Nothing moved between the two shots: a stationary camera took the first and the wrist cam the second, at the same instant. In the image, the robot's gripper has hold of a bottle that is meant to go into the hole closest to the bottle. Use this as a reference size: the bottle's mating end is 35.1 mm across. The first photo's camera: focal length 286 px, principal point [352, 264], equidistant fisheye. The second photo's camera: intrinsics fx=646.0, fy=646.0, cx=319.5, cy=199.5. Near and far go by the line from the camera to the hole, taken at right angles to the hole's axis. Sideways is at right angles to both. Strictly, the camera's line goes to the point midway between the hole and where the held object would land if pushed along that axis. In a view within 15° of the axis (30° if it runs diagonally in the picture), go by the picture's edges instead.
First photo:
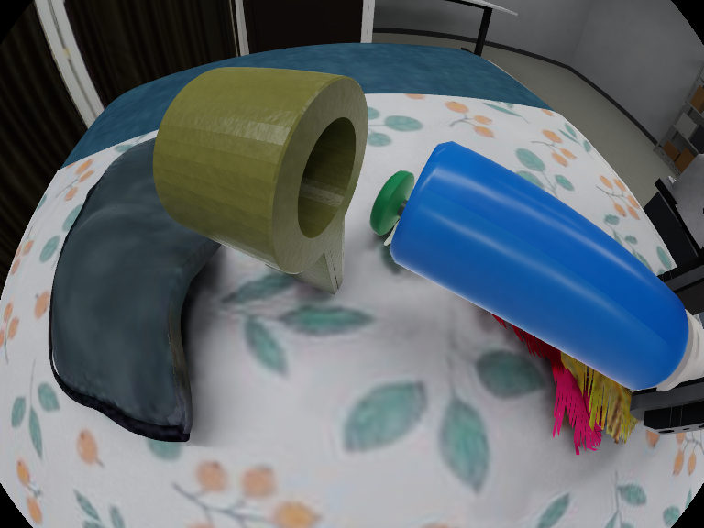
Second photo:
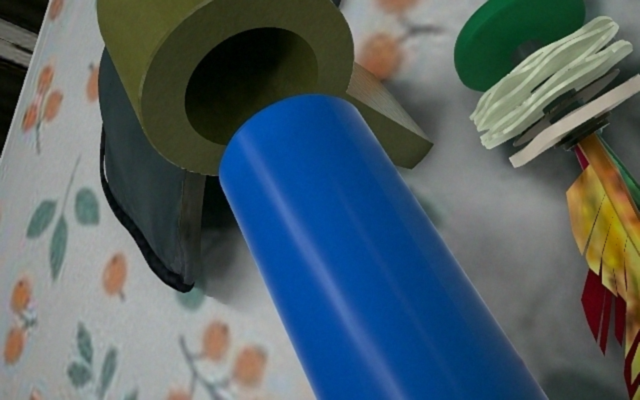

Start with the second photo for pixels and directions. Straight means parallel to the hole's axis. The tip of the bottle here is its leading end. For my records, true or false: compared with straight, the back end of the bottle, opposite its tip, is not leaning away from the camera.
False

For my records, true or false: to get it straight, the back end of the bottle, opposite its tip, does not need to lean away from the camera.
True

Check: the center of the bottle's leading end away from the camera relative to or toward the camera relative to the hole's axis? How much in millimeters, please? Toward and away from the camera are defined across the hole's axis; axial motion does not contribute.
toward, 2 mm

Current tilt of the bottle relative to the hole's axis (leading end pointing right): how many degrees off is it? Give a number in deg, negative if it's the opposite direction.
3
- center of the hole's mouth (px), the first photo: [330, 178]
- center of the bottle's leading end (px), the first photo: [415, 198]
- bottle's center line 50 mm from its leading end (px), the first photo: [570, 284]
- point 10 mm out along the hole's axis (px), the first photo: [363, 189]
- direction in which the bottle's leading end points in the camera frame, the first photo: [-0.87, -0.45, 0.18]
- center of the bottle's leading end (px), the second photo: [288, 146]
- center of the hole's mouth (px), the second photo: [253, 90]
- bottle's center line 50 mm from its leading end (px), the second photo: [392, 335]
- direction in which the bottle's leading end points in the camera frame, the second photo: [-0.41, -0.75, 0.52]
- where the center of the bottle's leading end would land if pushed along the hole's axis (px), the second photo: [249, 84]
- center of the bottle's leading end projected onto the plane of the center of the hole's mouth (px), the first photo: [331, 171]

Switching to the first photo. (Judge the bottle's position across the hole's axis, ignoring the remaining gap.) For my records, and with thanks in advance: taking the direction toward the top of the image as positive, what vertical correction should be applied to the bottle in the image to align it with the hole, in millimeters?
-2 mm

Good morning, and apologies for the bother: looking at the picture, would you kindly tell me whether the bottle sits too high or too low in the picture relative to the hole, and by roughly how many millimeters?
Too high, by 2 mm
